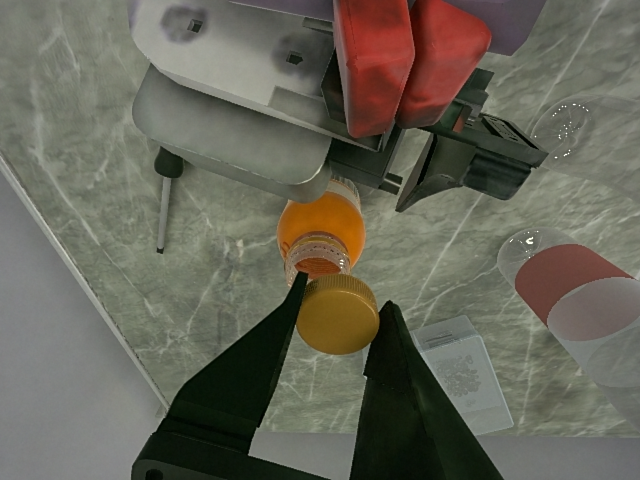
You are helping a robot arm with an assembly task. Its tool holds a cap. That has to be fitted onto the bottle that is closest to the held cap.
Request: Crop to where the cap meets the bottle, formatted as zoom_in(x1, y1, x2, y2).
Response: zoom_in(230, 180, 420, 370)
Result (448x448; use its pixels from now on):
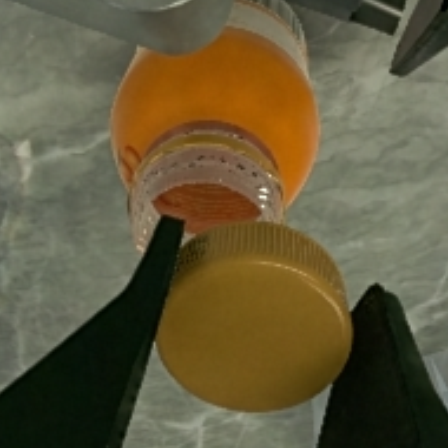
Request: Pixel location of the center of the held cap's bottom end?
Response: [252, 301]
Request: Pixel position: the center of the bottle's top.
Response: [203, 237]
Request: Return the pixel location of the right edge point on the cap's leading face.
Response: [346, 307]
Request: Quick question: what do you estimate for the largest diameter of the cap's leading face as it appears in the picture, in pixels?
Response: 187
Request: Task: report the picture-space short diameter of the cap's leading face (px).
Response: 152
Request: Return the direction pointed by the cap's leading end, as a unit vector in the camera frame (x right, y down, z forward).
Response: [0.07, -0.40, 0.91]
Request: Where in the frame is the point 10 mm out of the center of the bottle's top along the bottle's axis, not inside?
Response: [200, 265]
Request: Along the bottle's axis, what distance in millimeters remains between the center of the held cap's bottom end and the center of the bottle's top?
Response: 18.2 mm
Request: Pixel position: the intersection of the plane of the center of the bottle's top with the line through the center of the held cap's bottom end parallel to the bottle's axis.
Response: [252, 246]
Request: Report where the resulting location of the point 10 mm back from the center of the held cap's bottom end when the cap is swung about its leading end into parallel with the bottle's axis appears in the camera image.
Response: [252, 336]
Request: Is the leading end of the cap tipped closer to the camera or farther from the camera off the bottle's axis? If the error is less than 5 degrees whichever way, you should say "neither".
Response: Farther
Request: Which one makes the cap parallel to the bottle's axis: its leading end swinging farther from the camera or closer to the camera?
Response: Closer
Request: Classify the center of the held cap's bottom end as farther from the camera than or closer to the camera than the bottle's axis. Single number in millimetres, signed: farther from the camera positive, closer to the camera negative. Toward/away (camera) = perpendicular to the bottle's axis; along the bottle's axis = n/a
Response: 2.1
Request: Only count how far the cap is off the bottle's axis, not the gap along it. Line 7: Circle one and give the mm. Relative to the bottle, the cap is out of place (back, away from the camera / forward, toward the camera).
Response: Back, away from the camera, 2.1 mm
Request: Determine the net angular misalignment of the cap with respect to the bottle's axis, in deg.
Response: 7
